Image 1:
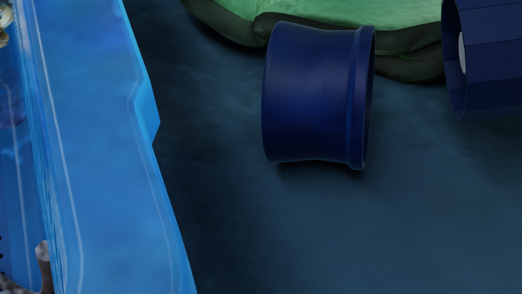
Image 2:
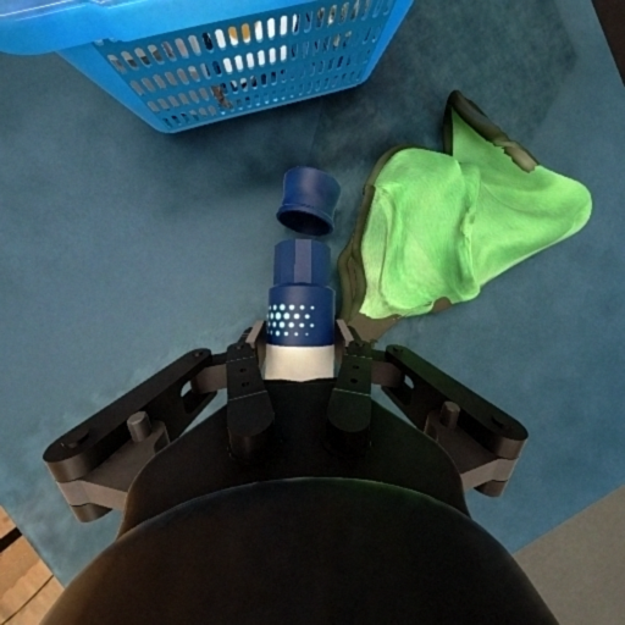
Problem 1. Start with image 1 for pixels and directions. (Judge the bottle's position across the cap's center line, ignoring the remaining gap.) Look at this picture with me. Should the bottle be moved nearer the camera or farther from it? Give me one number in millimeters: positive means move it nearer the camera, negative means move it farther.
-9 mm

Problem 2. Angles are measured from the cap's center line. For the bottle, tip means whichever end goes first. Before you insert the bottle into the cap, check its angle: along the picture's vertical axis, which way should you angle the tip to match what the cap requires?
Up

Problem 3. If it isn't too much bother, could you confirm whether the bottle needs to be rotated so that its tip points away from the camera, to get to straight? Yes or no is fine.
Yes

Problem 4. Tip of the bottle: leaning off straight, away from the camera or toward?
Toward

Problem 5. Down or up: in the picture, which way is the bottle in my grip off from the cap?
up

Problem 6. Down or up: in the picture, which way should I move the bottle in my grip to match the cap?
down
